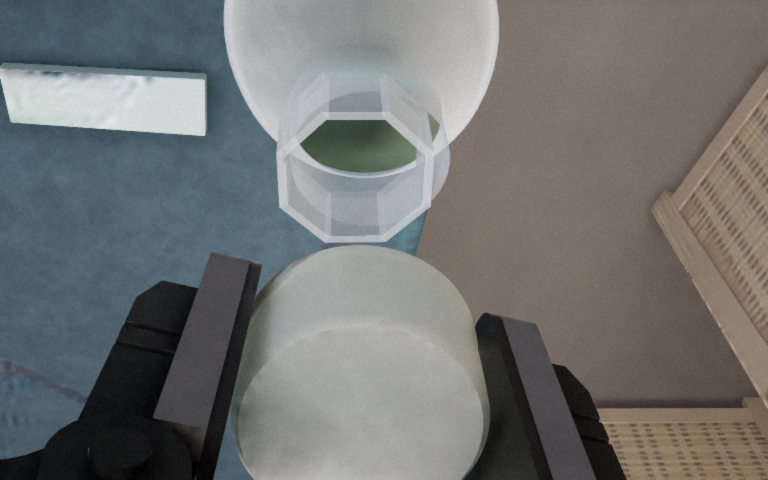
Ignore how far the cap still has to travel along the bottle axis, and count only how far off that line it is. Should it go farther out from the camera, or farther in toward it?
Farther in toward the camera, 7.5 mm.
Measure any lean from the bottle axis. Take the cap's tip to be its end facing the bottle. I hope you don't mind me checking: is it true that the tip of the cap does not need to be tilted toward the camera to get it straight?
No
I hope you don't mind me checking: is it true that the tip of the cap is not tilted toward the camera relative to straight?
Yes
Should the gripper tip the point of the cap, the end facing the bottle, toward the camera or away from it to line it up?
Toward the camera
